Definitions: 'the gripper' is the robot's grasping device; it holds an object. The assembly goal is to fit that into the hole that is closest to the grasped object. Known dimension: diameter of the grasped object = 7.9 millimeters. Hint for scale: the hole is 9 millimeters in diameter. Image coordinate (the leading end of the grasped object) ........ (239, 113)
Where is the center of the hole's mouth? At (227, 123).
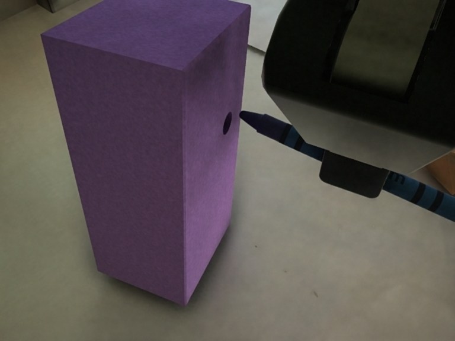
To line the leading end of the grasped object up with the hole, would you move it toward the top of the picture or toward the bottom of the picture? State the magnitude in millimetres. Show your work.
Leading end at (239, 113), hole at (227, 123)
Gap along the axis ≈ 2.6 mm
Pushed straight in, it lands at (233, 111)
Its miss has a component of 13.0 px toward the top of the picture
Scale that way ≈ 2.63 px/mm
Offset = 13.0 / 2.63 = 4.9 mm
Final answer: down, 4.9 mm
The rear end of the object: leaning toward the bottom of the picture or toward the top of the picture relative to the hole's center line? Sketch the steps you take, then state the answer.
Leading end at (239, 113)
50 mm back along its center line: (362, 168)
If it were straight, that would be at (371, 149)
The difference has a component of 20.9 px toward the bottom of the picture
At about 2.8 px/mm, that's 20.9 / 2.8 = 7.5 mm
Its rear end leans asin(7.5 / 50) = 9° that way, so its leading end points toward the top of the picture
Final answer: down
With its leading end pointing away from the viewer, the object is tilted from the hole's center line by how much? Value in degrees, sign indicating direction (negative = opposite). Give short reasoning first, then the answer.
If it were straight, the object would be seen about 76° from end-on
It's seen about 78° from end-on
Its rear end leans 78 - 76 = 2° away from the viewer, so its leading end points toward the viewer
Final answer: -2
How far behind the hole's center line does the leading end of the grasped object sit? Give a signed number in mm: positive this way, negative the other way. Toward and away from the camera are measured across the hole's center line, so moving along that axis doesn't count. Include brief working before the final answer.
Leading end at (239, 113), hole at (227, 123)
Gap along the axis ≈ 2.6 mm
Pushed straight in, it lands at (233, 111)
Its miss has a component of 2.6 px away from the viewer
Scale that way ≈ 0.7 px/mm
Offset = 2.6 / 0.7 = 3.7 mm
Final answer: 3.7
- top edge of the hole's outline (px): (230, 111)
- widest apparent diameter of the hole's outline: 24 px
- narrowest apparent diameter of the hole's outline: 6 px
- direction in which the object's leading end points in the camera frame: [-0.89, -0.43, 0.17]
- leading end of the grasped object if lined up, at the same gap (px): (233, 125)
